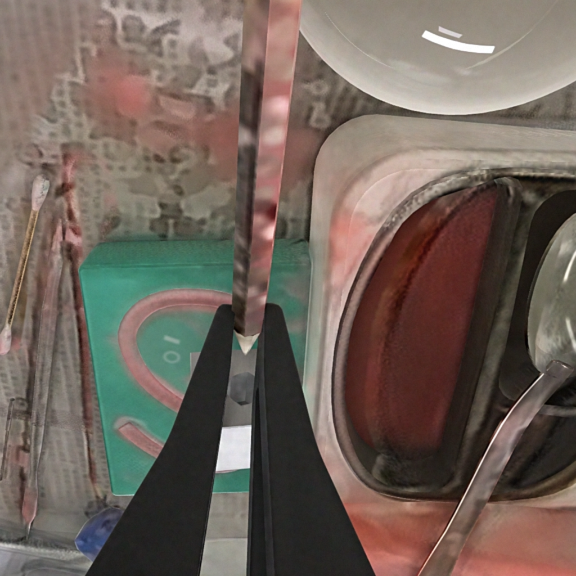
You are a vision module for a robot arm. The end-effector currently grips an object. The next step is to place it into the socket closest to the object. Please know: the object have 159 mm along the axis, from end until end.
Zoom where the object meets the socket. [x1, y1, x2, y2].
[180, 280, 360, 460]
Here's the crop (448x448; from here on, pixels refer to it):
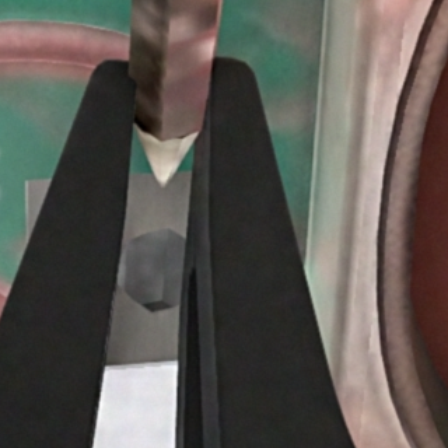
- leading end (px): (163, 183)
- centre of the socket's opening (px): (160, 269)
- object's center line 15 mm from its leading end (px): (171, 83)
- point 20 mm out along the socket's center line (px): (169, 180)
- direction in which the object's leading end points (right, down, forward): [-0.11, 0.65, 0.75]
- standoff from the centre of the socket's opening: 14.2 mm
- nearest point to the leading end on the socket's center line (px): (166, 208)
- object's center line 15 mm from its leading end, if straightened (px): (170, 102)
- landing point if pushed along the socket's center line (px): (157, 245)
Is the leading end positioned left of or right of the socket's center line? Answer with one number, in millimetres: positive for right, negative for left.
-0.5
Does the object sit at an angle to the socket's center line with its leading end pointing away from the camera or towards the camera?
towards
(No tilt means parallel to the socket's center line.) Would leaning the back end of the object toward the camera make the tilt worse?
No
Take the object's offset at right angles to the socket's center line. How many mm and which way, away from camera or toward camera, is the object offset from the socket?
2.5 mm away from the camera.
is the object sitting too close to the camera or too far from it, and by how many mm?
too far from the camera, 2.5 mm
